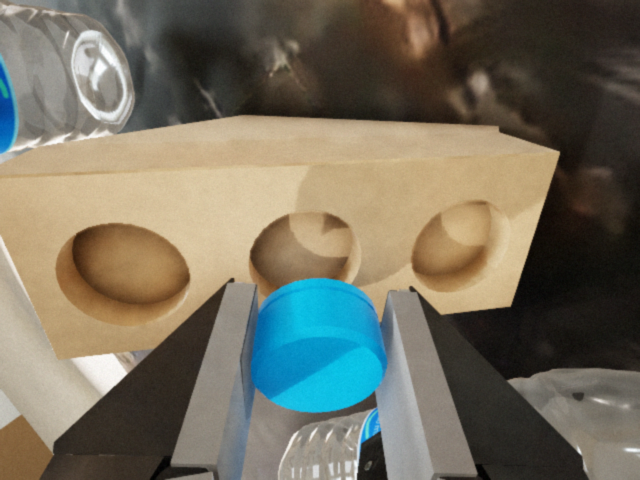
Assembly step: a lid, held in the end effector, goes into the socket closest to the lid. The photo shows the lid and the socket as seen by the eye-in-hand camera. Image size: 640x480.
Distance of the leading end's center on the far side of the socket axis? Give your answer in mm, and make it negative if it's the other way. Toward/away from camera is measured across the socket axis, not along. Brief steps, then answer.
Leading end at (316, 322), socket at (306, 262)
Gap along the axis ≈ 14.0 mm
Pushed straight in, it lands at (308, 289)
Its miss has a component of 26.6 px away from the camera
Scale that way ≈ 3.0 px/mm
Offset = 26.6 / 3.0 = 8.9 mm
Final answer: 8.9
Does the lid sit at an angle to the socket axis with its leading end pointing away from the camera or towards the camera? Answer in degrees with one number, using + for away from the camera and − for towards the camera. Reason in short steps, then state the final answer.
If it were straight, the lid would be seen about 42° from end-on
It's seen about 48° from end-on
Its back end leans 48 - 42 = 6° away from the camera, so its leading end points towards the camera
Final answer: -6
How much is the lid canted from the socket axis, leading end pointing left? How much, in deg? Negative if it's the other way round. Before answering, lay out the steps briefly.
Leading end at (316, 322)
10 mm back along its center line: (318, 356)
If it were straight, that would be at (324, 352)
The difference has a component of 6.9 px left
At about 4.47 px/mm, that's 6.9 / 4.47 = 1.5 mm
Its back end leans asin(1.5 / 10) = 9° that way, so its leading end points right
Final answer: -9
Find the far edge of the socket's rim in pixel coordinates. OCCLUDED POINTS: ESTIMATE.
(317, 305)
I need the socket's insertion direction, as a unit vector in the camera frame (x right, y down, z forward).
[-0.18, -0.46, 0.87]
